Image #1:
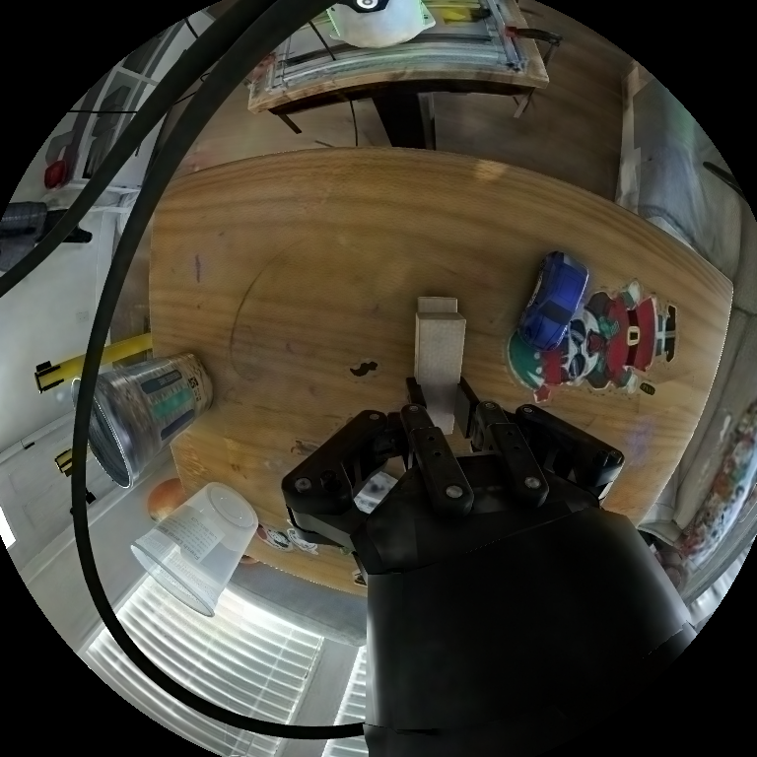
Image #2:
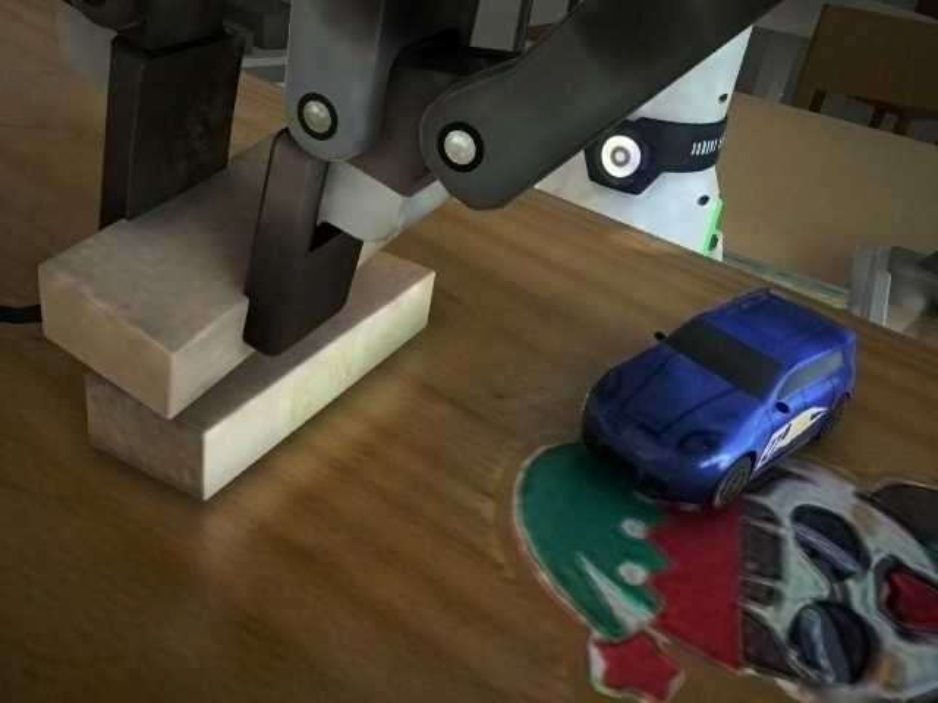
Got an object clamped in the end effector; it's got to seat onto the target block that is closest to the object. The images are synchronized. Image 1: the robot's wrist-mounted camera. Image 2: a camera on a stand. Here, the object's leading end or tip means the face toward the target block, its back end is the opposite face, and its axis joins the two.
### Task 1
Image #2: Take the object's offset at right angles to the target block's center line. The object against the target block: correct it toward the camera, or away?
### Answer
away
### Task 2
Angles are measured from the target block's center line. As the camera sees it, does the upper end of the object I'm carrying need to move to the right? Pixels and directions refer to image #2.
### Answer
No
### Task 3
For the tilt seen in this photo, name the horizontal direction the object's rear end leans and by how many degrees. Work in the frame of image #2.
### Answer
Right, 4°
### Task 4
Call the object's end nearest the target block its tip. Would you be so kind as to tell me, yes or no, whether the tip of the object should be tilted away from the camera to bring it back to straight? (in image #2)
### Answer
No
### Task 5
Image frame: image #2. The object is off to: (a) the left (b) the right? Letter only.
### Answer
a
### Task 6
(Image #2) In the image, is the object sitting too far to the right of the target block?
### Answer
No
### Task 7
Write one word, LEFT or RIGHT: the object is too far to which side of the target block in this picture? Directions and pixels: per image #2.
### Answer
LEFT
